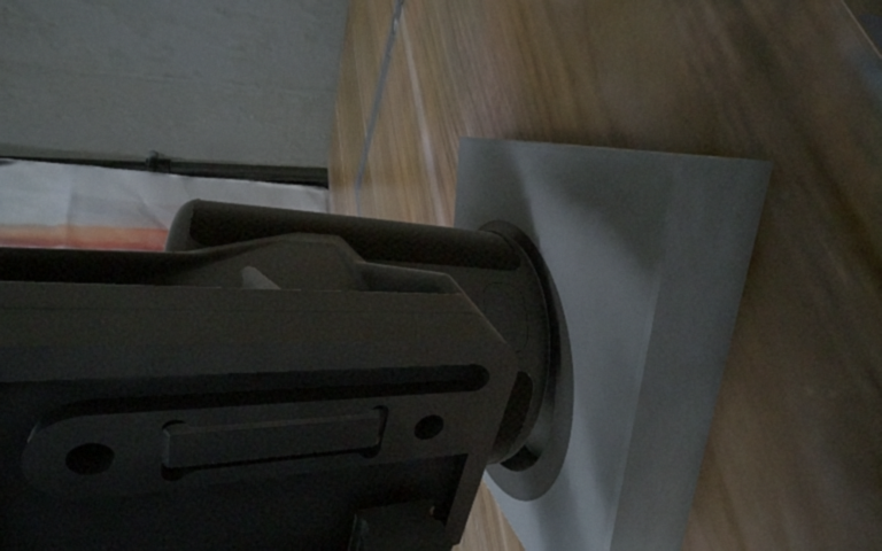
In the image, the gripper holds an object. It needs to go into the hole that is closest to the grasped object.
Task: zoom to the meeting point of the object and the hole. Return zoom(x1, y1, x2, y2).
zoom(260, 91, 720, 551)
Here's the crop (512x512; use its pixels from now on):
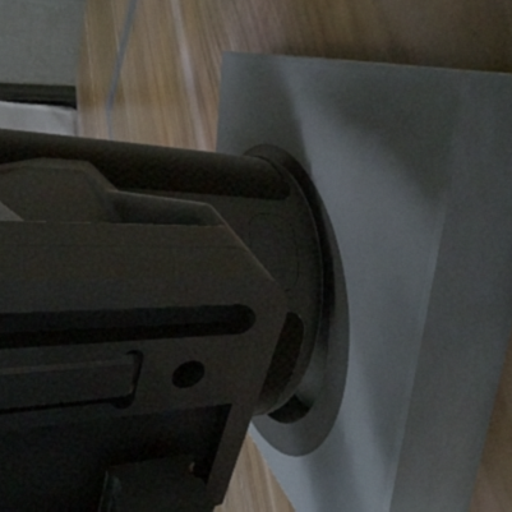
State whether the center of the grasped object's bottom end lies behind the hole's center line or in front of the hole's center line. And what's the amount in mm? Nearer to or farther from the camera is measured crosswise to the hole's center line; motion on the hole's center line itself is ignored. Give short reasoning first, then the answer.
Leading end at (256, 281), hole at (263, 294)
Gap along the axis ≈ 4.8 mm
Pushed straight in, it lands at (270, 280)
Its miss has a component of 7.7 px toward the viewer
Scale that way ≈ 1.27 px/mm
Offset = 7.7 / 1.27 = 6.1 mm
So: in front, 6.1 mm
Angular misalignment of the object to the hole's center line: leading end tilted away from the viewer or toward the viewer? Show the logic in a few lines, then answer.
If it were straight, the object would be seen about 66° from end-on
It's seen about 62° from end-on
Its rear end leans 66 - 62 = 4° toward the viewer, so its leading end points away from the viewer
So: away
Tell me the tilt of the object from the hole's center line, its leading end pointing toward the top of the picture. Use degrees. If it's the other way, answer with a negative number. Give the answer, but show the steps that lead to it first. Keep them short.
Leading end at (256, 281)
10 mm back along its center line: (228, 281)
If it were straight, that would be at (227, 284)
The difference has a component of 2.9 px toward the top of the picture
At about 3.18 px/mm, that's 2.9 / 3.18 = 0.9 mm
Its rear end leans asin(0.9 / 10) = 5° that way, so its leading end points toward the bottom of the picture
So: -5
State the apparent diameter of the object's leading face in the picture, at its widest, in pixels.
248 px
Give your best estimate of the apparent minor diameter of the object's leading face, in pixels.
118 px
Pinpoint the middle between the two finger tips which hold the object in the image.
(43, 304)
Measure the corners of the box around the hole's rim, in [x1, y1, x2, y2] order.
[220, 172, 329, 423]
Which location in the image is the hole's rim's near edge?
(327, 290)
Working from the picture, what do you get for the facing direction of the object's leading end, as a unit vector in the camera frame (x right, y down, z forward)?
[0.93, 0.07, 0.37]
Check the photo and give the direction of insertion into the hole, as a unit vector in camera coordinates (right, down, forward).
[0.95, -0.04, 0.32]
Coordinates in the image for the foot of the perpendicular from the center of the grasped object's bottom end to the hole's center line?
(250, 295)
